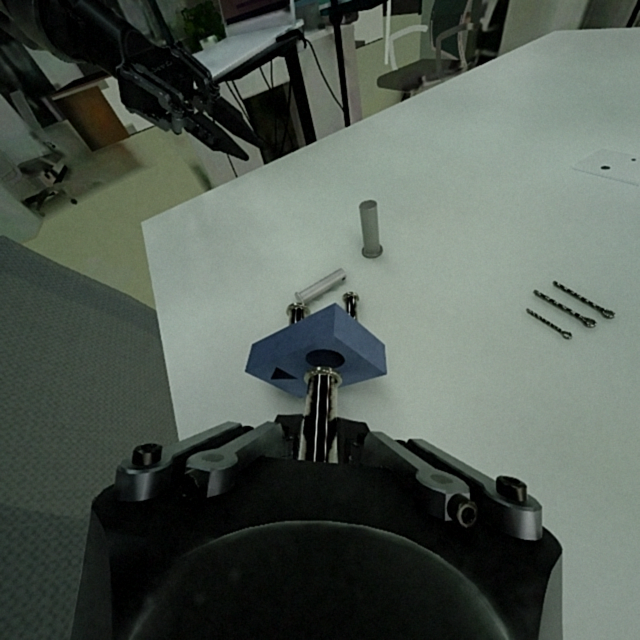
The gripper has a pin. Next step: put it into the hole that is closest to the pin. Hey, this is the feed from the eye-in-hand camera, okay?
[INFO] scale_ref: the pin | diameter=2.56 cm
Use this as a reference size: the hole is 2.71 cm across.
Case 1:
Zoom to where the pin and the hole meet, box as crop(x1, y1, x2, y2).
crop(260, 330, 420, 490)
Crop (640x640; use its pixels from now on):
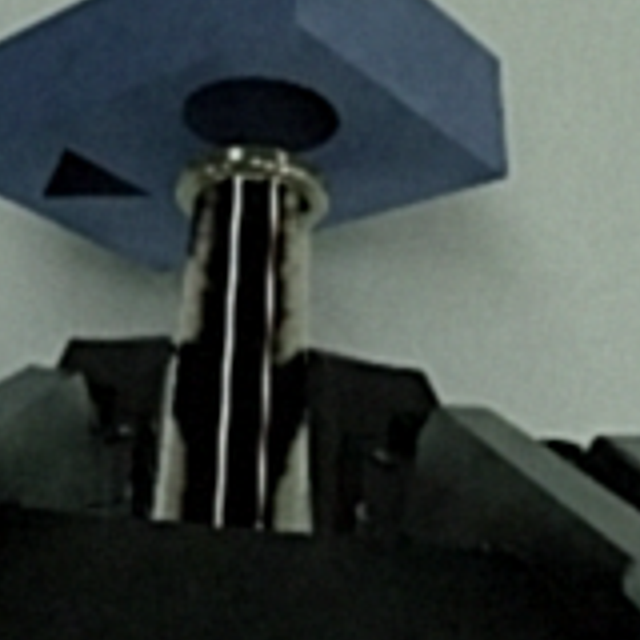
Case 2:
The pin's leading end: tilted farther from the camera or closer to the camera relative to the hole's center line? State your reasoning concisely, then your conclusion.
If it were straight, the pin would be seen about 64° from end-on
It's seen about 59° from end-on
Its rear end leans 64 - 59 = 5° closer to the camera, so its leading end points farther from the camera
Answer: farther
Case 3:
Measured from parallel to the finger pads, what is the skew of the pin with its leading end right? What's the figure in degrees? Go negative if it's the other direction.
0
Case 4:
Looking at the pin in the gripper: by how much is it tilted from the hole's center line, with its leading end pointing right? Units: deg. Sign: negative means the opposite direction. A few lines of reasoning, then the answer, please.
Leading end at (253, 183)
50 mm back along its center line: (232, 494)
If it were straight, that would be at (229, 502)
The difference has a component of 2.2 px right
At about 7.04 px/mm, that's 2.2 / 7.04 = 0.3 mm
Its rear end leans asin(0.3 / 50) = 0° that way
Answer: 0
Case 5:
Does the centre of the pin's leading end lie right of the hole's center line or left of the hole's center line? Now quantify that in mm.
left, 0.2 mm
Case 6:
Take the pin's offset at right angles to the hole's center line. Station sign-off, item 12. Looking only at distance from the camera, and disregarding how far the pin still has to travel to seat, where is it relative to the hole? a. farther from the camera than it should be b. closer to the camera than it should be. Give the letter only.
a
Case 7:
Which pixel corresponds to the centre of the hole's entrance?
(259, 119)
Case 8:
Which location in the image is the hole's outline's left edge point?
(181, 112)
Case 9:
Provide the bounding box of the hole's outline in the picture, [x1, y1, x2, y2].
[181, 77, 338, 156]
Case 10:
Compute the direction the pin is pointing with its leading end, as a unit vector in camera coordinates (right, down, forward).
[0.07, -0.74, 0.67]
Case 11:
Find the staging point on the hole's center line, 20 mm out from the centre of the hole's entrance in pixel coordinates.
(251, 228)
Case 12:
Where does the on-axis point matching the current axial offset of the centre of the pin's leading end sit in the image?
(256, 167)
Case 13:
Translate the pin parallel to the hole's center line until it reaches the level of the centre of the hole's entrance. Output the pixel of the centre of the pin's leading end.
(257, 136)
